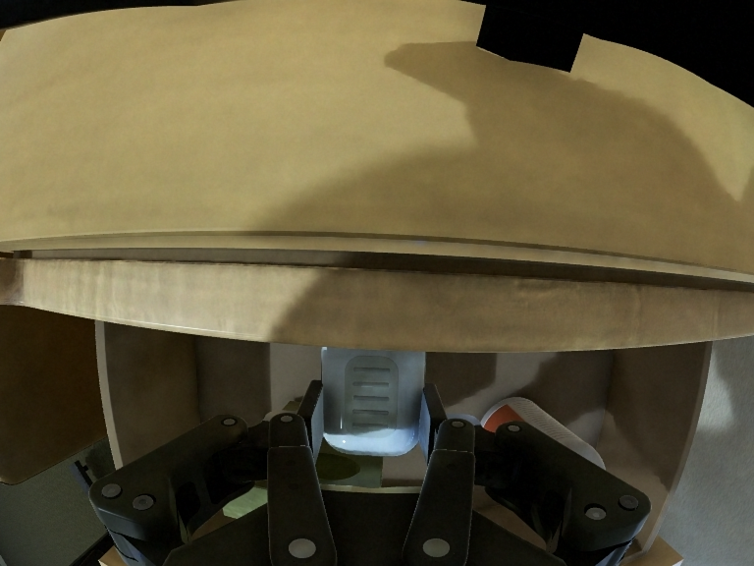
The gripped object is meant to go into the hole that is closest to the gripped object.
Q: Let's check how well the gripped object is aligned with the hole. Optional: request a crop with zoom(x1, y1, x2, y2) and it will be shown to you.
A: zoom(210, 196, 580, 566)
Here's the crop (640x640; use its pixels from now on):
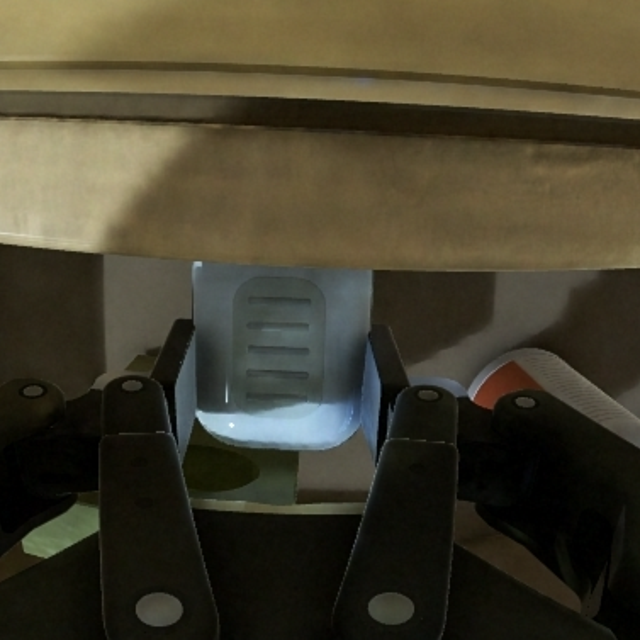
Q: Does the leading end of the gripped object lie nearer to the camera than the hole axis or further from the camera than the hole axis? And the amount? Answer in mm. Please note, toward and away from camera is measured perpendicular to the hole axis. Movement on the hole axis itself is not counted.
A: 4 mm further
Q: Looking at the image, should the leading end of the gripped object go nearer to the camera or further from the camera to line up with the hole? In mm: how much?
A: 4 mm nearer
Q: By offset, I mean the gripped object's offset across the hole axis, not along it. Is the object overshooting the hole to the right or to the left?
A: right
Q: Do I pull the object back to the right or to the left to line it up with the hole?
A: left
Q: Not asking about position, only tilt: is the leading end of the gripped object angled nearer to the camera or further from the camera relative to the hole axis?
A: Nearer
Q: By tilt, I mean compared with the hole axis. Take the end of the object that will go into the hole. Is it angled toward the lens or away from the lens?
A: Toward the lens
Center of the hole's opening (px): (168, 463)
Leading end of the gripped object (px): (278, 447)
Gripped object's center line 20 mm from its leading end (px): (279, 378)
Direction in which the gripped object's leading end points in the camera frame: [-0.03, 1.00, -0.08]
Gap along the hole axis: 4 mm
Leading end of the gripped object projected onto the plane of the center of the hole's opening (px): (277, 458)
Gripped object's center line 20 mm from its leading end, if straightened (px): (281, 380)
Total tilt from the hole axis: 4°
